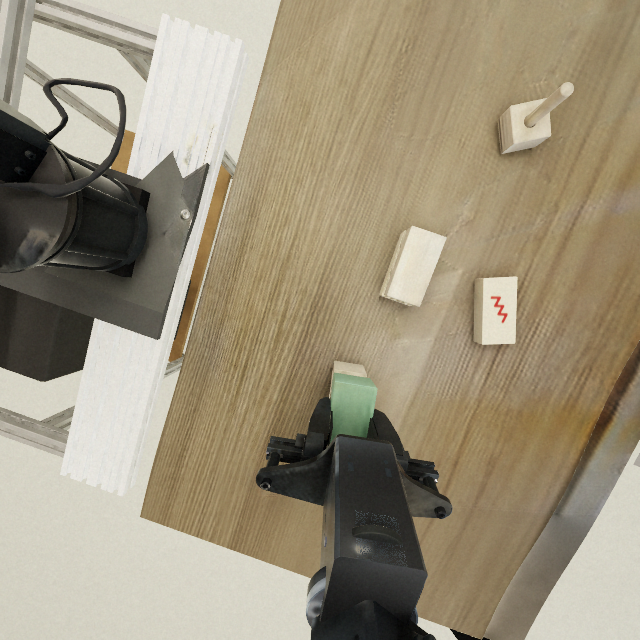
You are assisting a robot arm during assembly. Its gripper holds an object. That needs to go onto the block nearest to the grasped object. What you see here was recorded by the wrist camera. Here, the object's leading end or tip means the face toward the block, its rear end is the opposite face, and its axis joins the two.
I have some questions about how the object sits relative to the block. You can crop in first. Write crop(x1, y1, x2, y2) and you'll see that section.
crop(270, 310, 430, 470)
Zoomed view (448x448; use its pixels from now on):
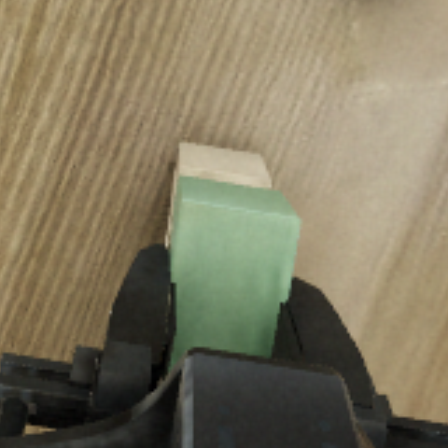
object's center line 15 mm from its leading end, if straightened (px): [215, 310]
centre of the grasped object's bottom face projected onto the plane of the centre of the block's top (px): [210, 251]
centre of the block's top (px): [210, 264]
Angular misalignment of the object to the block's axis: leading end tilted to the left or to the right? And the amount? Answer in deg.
2° left
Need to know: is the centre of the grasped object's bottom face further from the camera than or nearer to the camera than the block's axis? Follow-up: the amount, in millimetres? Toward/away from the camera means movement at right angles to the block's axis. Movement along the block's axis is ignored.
4 mm nearer
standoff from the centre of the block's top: 22 mm
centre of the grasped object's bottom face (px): [213, 284]
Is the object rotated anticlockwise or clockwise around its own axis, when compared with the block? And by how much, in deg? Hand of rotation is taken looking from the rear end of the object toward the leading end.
0°
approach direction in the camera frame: [0.05, -0.12, 0.99]
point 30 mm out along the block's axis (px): [215, 312]
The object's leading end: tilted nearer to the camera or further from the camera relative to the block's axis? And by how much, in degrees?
5° further
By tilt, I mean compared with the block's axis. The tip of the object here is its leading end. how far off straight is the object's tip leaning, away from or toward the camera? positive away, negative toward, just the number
+5°
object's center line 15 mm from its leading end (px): [217, 305]
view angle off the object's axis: 22°
